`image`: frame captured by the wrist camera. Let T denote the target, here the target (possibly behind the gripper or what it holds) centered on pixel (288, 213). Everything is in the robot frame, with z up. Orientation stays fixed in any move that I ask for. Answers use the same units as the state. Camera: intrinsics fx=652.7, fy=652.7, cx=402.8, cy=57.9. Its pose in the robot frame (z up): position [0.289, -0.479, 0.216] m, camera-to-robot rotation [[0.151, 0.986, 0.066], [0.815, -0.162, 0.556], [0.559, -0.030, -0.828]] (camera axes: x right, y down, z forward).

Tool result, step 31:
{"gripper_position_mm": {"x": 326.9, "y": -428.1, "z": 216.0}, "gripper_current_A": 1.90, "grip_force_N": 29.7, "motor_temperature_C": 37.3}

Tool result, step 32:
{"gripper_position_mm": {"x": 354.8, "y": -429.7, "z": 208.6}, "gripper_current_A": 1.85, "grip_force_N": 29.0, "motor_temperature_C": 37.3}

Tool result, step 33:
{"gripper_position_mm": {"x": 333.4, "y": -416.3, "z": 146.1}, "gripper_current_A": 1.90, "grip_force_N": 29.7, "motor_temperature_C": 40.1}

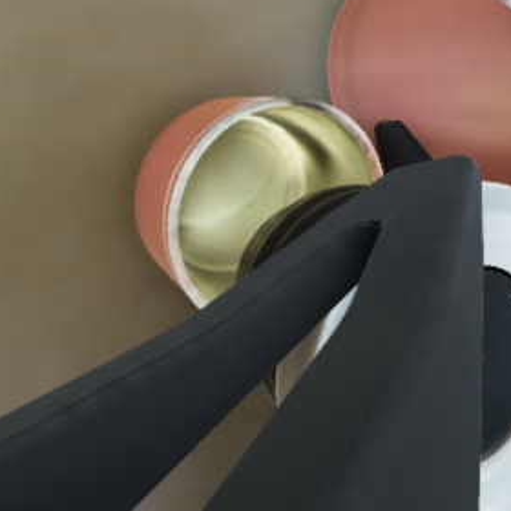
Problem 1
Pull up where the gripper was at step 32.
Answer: {"x": 354.8, "y": -429.7, "z": 208.6}
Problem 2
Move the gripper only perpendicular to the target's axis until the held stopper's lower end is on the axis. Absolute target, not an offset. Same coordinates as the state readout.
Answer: {"x": 330.9, "y": -402.1, "z": 146.1}
